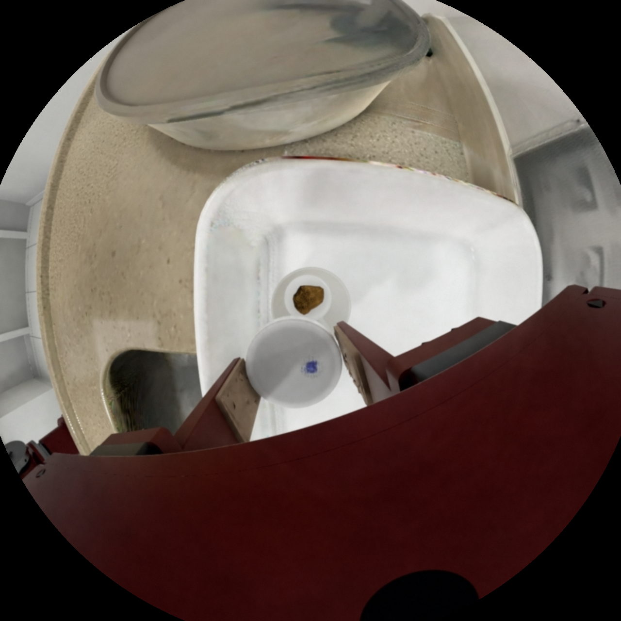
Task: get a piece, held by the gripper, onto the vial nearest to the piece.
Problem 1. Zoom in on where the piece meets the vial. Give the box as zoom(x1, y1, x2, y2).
zoom(150, 220, 440, 510)
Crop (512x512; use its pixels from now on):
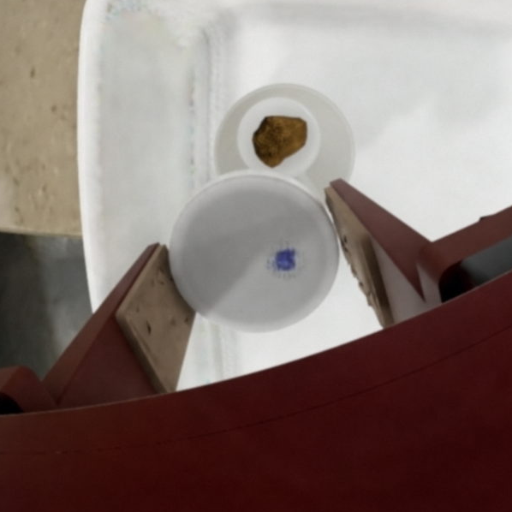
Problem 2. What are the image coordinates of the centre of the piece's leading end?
(254, 248)
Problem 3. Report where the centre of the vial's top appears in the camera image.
(285, 155)
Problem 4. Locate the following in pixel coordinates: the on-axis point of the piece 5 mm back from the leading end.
(254, 255)
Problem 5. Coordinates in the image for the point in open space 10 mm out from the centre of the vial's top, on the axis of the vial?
(286, 160)
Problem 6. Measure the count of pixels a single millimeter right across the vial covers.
3.6
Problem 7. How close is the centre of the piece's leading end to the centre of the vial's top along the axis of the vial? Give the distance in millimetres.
Can't tell exactly from nearly end-on: about 4 to 16 mm. A side view would settle it.
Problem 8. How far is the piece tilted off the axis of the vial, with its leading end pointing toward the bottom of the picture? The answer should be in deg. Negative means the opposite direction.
0
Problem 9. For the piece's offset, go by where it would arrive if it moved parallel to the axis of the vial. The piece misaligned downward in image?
Yes
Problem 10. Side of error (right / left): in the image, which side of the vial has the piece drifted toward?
Left
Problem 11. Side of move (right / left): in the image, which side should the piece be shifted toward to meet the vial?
Right
